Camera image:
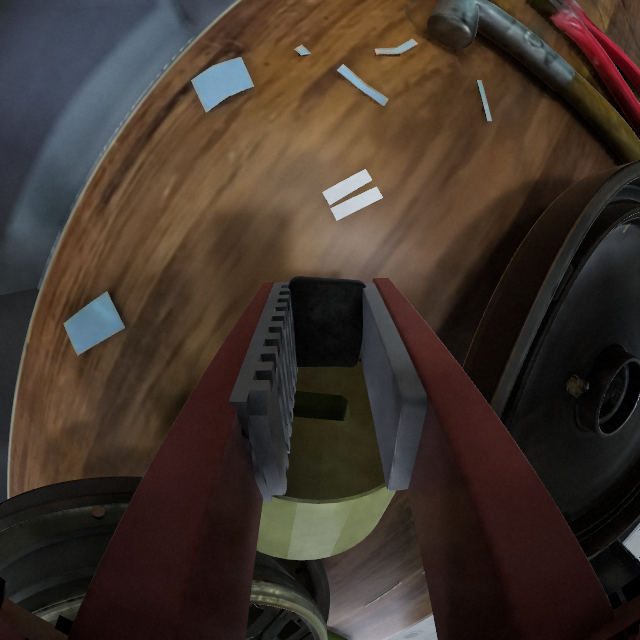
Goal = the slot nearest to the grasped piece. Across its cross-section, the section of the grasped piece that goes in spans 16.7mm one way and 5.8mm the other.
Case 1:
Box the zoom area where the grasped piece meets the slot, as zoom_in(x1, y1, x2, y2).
zoom_in(210, 260, 420, 470)
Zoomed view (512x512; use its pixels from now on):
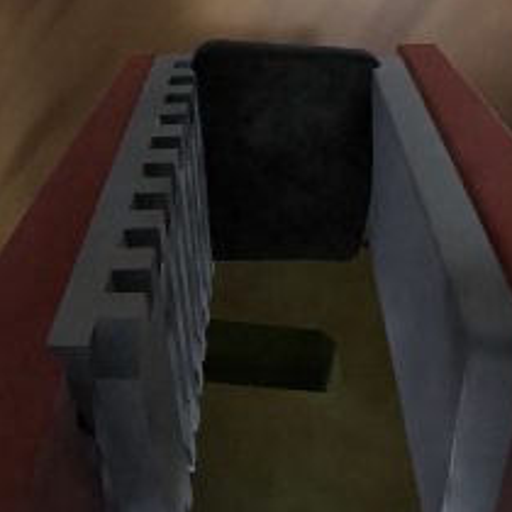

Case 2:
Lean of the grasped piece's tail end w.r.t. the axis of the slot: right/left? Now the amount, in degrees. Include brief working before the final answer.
Leading end at (280, 257)
20 mm back along its center line: (291, 63)
If it were straight, that would be at (314, 65)
The difference has a component of 22.6 px left
At about 11.53 px/mm, that's 22.6 / 11.53 = 2.0 mm
Its tail end leans asin(2.0 / 20) = 6° that way, so its leading end points right
Answer: 6° left

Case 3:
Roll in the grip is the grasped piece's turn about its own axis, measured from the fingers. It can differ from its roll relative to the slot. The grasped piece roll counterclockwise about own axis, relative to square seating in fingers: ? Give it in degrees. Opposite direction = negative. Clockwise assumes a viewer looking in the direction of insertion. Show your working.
Across its leading end, its midline runs from (200, 254) to (359, 259)
Square in the fingers, that would run from (200, 254) to (359, 259)
So it's rolled about 0°
Answer: 0

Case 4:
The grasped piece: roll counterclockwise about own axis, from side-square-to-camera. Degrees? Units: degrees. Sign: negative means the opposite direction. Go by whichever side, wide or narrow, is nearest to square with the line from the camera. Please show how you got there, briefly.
Across its leading end, its midline runs from (200, 254) to (359, 259)
Square to the camera, that would run from (200, 252) to (360, 261)
So it's rolled about 3° counterclockwise
Answer: 3

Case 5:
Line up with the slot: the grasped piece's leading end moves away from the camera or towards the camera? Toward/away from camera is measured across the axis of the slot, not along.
Away

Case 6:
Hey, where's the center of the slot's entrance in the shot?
(242, 352)

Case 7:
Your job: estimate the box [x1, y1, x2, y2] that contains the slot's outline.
[143, 314, 340, 392]

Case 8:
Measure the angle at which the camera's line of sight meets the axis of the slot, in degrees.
50

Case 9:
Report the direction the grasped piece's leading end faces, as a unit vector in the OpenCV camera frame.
[-0.04, 0.90, 0.43]

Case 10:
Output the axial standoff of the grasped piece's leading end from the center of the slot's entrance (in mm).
13.8

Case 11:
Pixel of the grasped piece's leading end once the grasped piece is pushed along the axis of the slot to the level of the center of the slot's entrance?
(261, 361)
